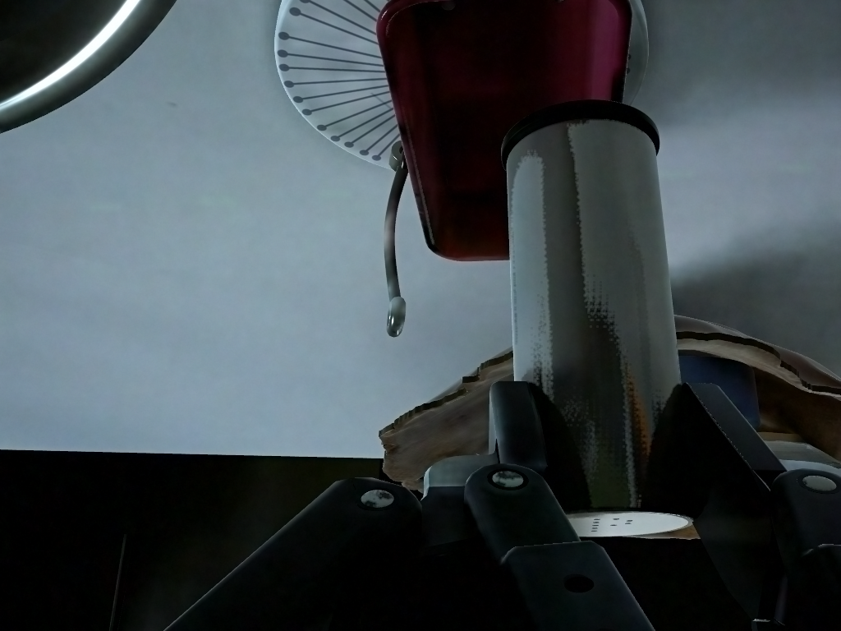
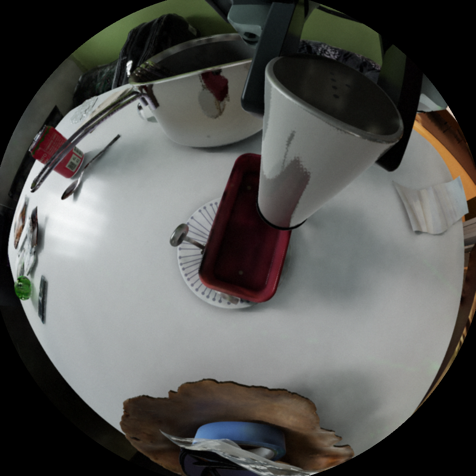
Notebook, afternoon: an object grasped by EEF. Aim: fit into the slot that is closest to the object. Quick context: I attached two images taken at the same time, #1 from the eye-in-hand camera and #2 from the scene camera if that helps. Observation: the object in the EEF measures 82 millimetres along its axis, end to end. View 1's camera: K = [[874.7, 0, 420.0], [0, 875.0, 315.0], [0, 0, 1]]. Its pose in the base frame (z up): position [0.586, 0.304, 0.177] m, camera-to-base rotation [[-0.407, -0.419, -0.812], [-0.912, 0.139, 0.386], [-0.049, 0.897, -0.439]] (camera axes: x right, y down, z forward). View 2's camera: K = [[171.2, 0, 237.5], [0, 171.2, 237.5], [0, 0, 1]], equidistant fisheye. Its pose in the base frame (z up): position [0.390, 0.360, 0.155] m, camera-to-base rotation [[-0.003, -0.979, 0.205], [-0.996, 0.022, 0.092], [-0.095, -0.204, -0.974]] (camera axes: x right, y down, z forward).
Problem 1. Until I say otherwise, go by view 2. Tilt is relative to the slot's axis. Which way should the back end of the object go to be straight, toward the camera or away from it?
Away from the camera, by 4°.
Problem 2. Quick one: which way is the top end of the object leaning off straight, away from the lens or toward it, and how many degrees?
Toward the lens, 4°
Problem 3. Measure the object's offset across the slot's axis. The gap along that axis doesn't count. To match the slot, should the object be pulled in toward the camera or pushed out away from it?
Pulled in
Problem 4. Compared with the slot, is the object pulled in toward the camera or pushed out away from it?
Pushed out
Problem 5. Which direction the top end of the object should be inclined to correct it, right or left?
It should be inclined to the left.
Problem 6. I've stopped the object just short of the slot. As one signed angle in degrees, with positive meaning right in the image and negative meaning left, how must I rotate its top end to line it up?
-2°
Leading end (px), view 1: (578, 144)
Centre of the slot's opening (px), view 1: (510, 153)
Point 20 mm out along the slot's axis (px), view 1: (509, 225)
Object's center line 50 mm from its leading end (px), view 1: (594, 360)
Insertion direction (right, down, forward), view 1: [0.05, -0.90, 0.44]
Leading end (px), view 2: (283, 203)
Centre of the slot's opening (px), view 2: (254, 217)
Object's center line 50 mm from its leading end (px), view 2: (306, 158)
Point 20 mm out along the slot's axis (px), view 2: (254, 205)
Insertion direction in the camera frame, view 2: [0.09, 0.20, 0.97]
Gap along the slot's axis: 6.9 mm
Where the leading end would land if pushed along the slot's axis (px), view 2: (282, 207)
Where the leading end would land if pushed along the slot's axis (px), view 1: (577, 119)
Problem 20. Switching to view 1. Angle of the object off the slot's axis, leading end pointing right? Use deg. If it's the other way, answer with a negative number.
-2
